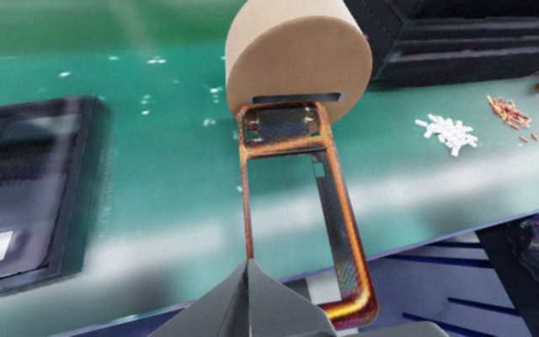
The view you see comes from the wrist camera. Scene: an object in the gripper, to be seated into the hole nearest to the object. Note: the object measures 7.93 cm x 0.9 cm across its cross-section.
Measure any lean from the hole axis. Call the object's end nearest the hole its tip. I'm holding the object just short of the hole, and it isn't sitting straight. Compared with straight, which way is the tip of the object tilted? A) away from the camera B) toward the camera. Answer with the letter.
B
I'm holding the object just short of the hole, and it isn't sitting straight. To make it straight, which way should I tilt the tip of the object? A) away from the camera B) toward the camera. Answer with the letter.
A
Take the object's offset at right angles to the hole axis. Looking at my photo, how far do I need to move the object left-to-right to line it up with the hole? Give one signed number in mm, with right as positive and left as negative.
+15.9 mm
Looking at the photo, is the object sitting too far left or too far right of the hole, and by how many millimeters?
Too far left, 15.9 mm
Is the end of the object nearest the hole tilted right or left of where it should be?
right
